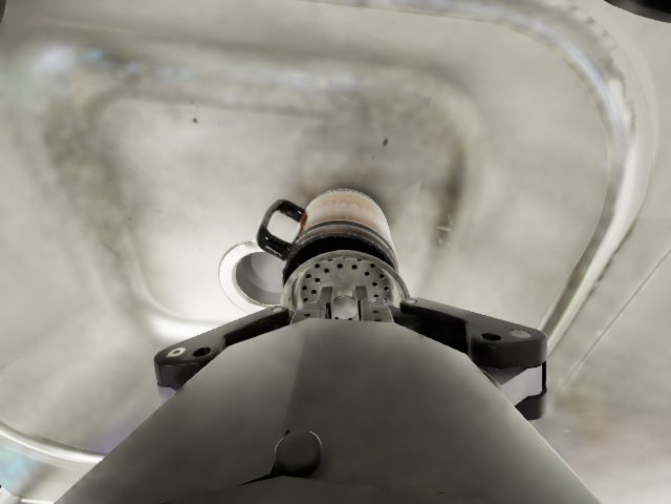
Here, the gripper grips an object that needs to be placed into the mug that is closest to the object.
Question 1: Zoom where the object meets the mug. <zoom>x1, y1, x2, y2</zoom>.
<zoom>220, 150, 470, 400</zoom>
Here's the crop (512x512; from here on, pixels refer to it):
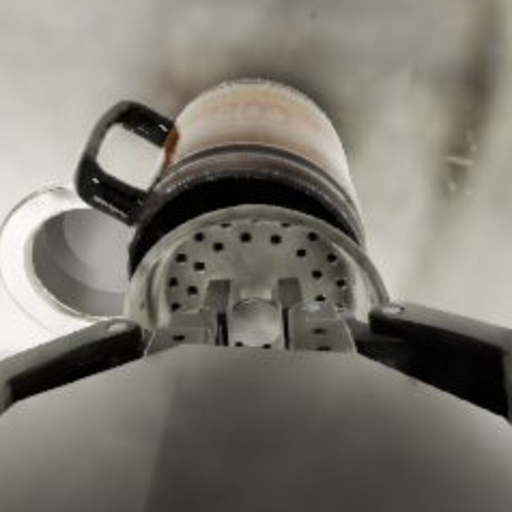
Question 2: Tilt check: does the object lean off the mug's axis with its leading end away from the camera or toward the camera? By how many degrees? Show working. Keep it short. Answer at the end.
If it were straight, the object would be seen about 37° from end-on
It's seen about 32° from end-on
Its back end leans 37 - 32 = 5° toward the camera, so its leading end points away from the camera
So: away, 5 degrees
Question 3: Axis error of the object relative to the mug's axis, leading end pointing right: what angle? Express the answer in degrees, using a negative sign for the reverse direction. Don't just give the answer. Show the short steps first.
Leading end at (256, 294)
20 mm back along its center line: (255, 329)
If it were straight, that would be at (255, 333)
The difference has a component of 0.0 px right
At about 3.23 px/mm, that's 0.0 / 3.23 = 0.0 mm
Its back end leans asin(0.0 / 20) = 0° that way
So: 0
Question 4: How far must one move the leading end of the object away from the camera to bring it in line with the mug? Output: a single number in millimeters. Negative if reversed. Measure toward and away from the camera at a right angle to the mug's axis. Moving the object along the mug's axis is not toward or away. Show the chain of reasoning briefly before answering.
Leading end at (256, 294), mug at (246, 281)
Gap along the axis ≈ 6.5 mm
Pushed straight in, it lands at (256, 282)
Its miss has a component of 0.3 px away from the camera
Scale that way ≈ 2.31 px/mm
Offset = 0.3 / 2.31 = 0.1 mm
So: -0.1
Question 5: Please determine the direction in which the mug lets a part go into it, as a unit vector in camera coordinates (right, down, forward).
[0.05, -0.47, 0.88]
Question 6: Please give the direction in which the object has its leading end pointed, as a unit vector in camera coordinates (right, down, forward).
[0.05, -0.40, 0.92]
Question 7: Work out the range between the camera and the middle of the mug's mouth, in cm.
19.3 cm
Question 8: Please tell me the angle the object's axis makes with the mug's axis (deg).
5 degrees
